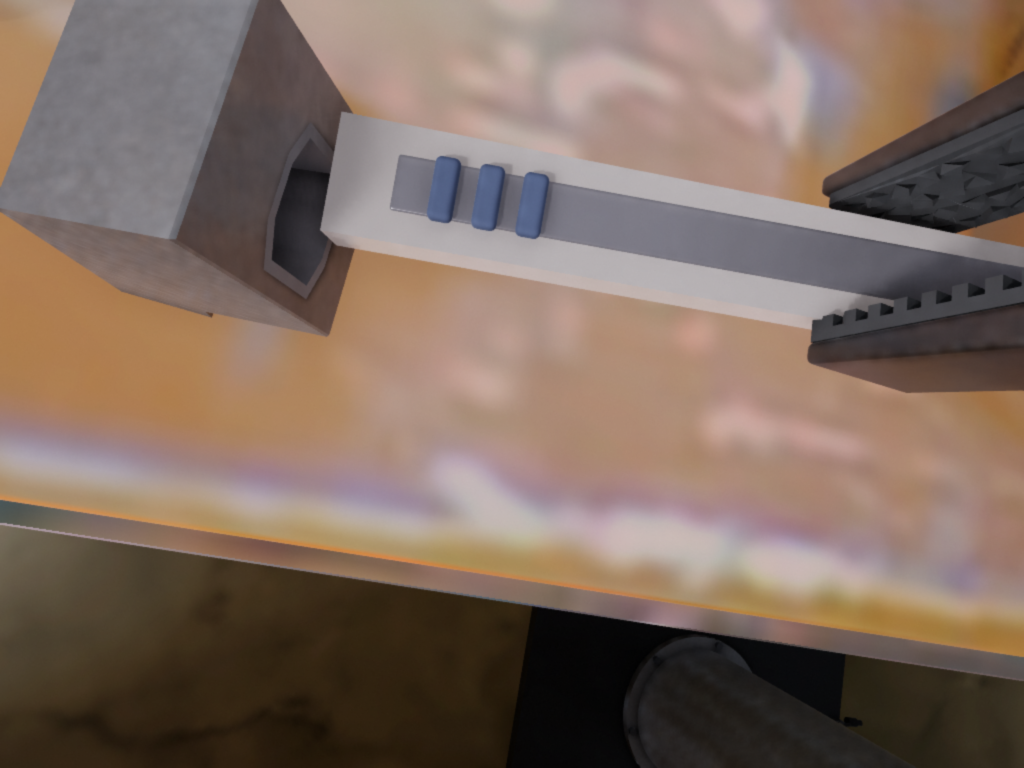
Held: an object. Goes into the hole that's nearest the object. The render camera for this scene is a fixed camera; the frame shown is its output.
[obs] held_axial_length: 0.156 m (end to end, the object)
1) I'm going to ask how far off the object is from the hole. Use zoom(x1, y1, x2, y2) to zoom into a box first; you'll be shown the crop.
zoom(180, 0, 780, 600)
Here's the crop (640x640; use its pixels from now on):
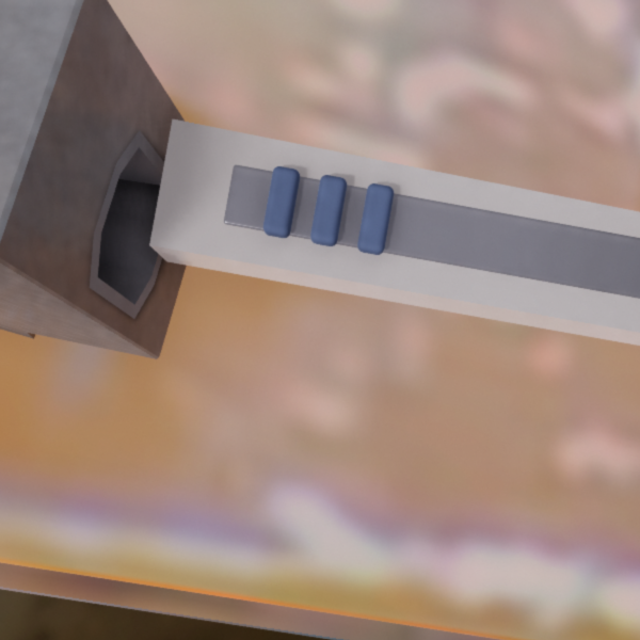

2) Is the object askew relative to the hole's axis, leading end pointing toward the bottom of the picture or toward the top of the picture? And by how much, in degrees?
up, 1°

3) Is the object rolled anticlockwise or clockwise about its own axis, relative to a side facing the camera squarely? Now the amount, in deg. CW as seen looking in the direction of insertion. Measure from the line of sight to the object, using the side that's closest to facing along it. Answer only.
clockwise, 16°

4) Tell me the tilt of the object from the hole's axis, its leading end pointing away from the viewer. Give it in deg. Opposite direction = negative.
-12

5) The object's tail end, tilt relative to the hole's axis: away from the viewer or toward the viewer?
away

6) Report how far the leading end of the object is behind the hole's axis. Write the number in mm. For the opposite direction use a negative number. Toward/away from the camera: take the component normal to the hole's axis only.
2

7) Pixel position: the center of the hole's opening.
(136, 228)

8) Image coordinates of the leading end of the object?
(169, 193)

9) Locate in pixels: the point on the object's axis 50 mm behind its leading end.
(487, 250)

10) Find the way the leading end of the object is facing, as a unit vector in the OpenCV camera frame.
[-0.99, -0.17, -0.02]

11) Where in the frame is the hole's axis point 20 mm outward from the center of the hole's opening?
(257, 248)

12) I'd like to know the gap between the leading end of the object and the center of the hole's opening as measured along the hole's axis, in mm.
4 mm

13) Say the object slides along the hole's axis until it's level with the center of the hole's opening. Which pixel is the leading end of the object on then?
(146, 190)

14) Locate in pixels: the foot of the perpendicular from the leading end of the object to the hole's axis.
(160, 232)
